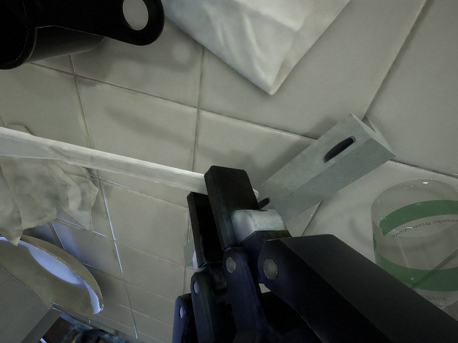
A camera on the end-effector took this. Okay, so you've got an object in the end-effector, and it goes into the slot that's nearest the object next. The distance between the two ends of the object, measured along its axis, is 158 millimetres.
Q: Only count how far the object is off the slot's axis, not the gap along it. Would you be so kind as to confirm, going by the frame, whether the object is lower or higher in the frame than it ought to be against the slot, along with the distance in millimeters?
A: Higher, 5.0 mm
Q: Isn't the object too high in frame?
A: Yes
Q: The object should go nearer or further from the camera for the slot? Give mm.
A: Further, 5.4 mm.
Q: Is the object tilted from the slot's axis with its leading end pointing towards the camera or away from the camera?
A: Towards
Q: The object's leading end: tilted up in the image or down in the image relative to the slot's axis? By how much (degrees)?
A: 0 degrees
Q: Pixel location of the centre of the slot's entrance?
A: x=260, y=205
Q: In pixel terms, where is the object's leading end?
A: x=257, y=196
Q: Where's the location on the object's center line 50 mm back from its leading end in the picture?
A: x=170, y=177
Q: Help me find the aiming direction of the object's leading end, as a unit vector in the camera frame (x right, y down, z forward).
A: [0.85, 0.23, 0.48]
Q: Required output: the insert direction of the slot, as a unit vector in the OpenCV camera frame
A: [0.78, 0.22, 0.59]
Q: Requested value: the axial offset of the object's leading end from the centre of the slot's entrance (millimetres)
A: 8.8 mm
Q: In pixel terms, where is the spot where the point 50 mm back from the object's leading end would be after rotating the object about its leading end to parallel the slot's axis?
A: x=175, y=178
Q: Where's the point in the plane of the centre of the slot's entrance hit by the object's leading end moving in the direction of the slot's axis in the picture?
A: x=268, y=198
